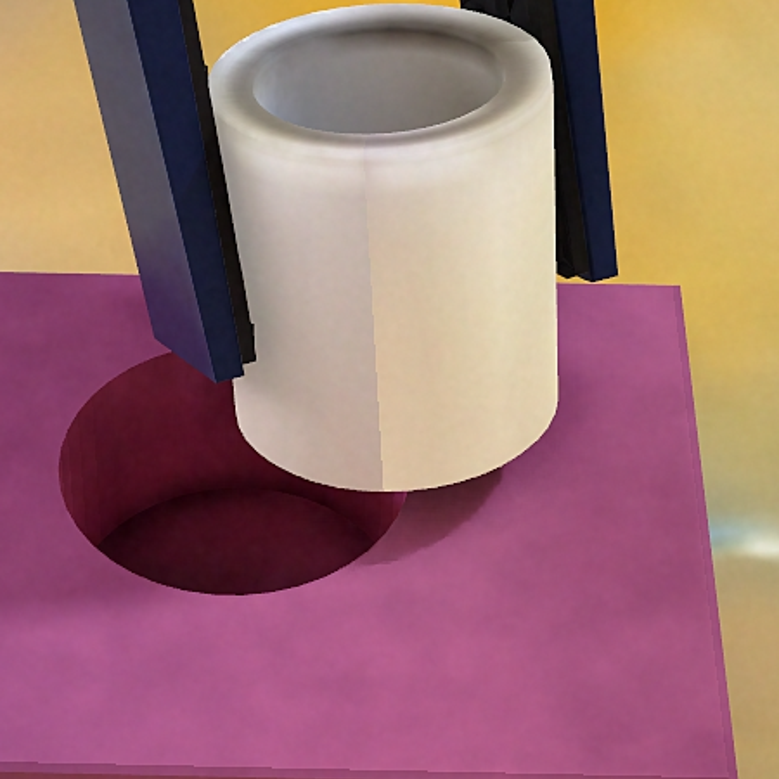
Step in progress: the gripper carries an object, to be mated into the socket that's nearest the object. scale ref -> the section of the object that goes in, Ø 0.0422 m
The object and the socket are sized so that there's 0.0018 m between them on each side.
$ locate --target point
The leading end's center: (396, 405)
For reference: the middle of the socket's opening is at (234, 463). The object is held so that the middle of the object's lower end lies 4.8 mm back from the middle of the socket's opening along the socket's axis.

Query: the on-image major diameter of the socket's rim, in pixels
352 px

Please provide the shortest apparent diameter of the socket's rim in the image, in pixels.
252 px

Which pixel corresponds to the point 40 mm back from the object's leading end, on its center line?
(381, 130)

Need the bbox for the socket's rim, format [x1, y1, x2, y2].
[58, 342, 410, 595]

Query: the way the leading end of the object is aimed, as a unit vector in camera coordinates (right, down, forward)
[0.07, 0.85, 0.52]

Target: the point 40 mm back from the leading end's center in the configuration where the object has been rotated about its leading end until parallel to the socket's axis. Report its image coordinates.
(407, 169)

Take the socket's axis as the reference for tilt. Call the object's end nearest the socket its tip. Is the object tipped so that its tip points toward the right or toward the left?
Its tip points toward the right.

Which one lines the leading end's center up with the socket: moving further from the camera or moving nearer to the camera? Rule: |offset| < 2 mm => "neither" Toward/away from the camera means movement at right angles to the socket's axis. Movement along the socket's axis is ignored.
Nearer

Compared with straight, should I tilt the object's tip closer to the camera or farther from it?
Farther from the camera.
